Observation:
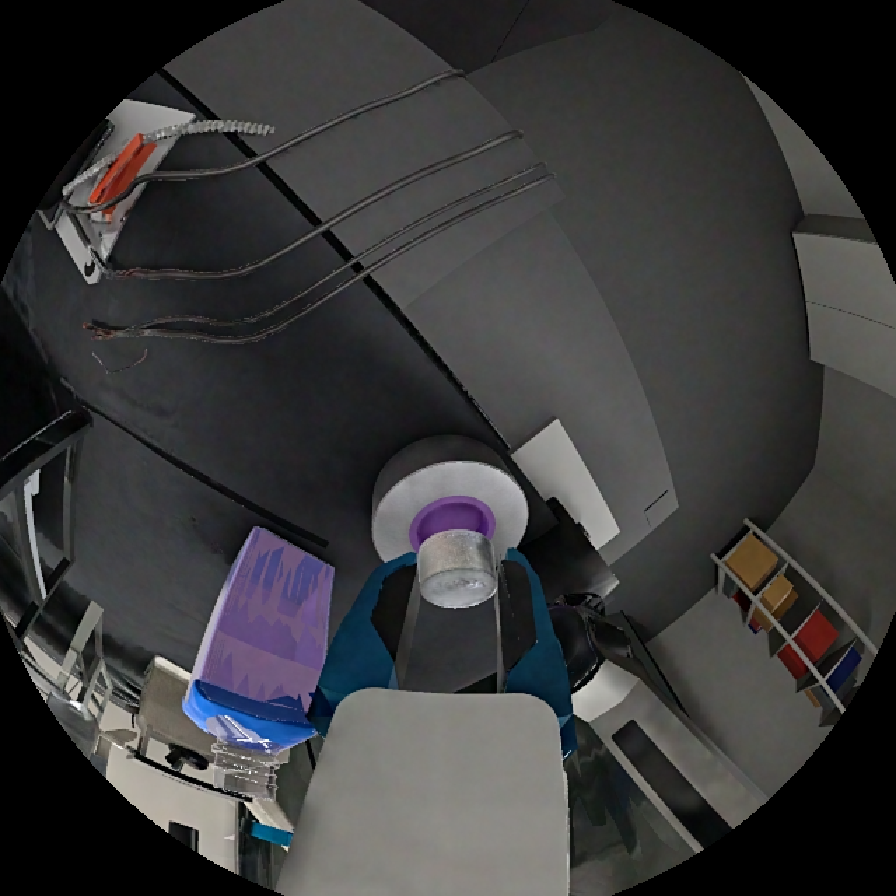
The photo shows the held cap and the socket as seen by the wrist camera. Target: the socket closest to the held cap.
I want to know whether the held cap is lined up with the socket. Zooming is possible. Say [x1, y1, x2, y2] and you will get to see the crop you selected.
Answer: [300, 390, 510, 600]
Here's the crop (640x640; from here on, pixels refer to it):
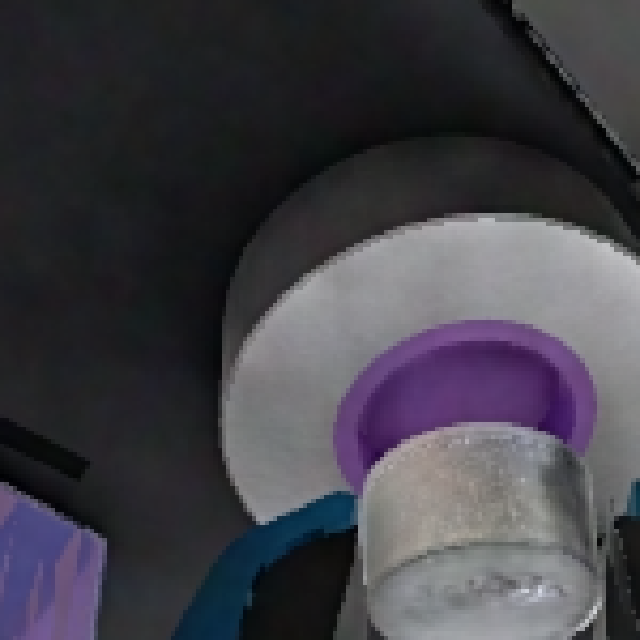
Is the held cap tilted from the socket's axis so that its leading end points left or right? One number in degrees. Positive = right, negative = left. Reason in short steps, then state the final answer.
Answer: Leading end at (477, 497)
20 mm back along its center line: (484, 591)
If it were straight, that would be at (500, 579)
The difference has a component of 19.4 px left
At about 6.13 px/mm, that's 19.4 / 6.13 = 3.2 mm
Its rear end leans asin(3.2 / 20) = 9° that way, so its leading end points right
So: 9
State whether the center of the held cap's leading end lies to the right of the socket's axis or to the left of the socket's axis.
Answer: left
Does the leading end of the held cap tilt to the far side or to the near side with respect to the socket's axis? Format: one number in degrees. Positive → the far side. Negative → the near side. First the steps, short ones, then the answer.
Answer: Leading end at (477, 497)
20 mm back along its center line: (484, 591)
If it were straight, that would be at (500, 579)
The difference has a component of 8.7 px to the far side
At about 3.81 px/mm, that's 8.7 / 3.81 = 2.3 mm
Its rear end leans asin(2.3 / 20) = 7° that way, so its leading end points to the near side
So: -7
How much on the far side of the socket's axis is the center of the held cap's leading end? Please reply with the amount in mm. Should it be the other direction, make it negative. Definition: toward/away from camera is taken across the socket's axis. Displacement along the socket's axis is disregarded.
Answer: -9.7
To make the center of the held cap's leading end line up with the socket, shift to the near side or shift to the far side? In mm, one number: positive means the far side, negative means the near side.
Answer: 9.7
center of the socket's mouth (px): (467, 431)
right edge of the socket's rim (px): (575, 400)
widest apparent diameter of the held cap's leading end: 228 px
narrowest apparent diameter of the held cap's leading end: 138 px
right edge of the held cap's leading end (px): (591, 478)
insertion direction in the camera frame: [-0.17, -0.43, 0.89]
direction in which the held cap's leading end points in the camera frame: [-0.04, -0.56, 0.83]
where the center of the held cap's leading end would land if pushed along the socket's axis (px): (449, 399)
